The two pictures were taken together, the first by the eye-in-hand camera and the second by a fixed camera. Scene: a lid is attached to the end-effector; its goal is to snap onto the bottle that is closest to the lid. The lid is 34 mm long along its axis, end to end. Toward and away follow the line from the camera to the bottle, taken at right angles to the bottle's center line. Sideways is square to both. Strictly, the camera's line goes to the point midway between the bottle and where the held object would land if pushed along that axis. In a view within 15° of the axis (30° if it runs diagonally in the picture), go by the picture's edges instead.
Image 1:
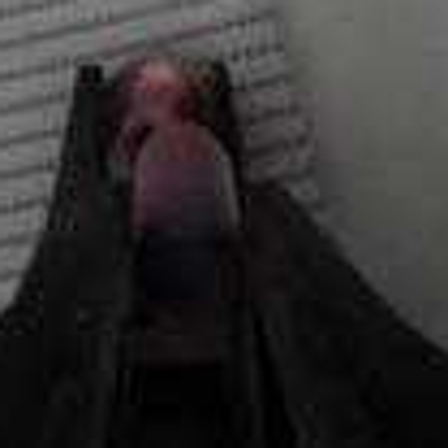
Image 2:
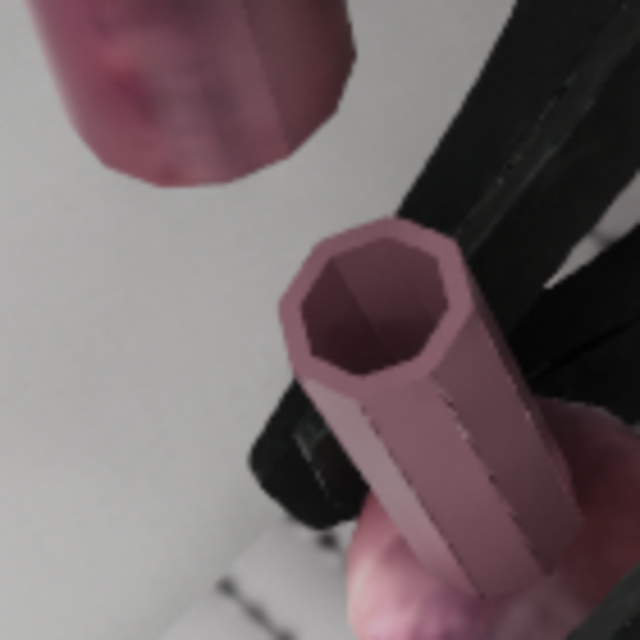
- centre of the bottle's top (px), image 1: (146, 149)
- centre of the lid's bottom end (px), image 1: (183, 166)
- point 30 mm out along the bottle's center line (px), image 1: (136, 198)
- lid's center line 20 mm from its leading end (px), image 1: (186, 226)
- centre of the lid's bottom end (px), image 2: (213, 80)
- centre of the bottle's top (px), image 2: (374, 304)
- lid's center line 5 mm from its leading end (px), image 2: (192, 14)
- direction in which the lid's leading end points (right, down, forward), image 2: [0.13, 0.41, 0.90]
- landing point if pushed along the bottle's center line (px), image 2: (305, 232)
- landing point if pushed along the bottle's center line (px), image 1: (182, 145)
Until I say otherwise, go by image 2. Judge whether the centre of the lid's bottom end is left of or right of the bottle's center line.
left
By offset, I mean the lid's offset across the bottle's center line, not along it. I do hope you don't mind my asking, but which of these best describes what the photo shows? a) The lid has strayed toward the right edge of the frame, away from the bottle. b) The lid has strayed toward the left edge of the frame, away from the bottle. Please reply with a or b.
b
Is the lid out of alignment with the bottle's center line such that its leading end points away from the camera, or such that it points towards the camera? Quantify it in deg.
1° towards
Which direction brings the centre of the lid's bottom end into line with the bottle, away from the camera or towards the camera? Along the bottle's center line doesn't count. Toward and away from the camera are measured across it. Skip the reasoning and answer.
towards
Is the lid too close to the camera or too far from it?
Too far
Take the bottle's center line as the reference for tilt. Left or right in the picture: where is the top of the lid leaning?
Right
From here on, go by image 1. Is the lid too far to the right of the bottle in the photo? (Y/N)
Y
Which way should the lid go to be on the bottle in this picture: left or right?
left
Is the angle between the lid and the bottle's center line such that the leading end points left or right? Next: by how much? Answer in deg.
1° left
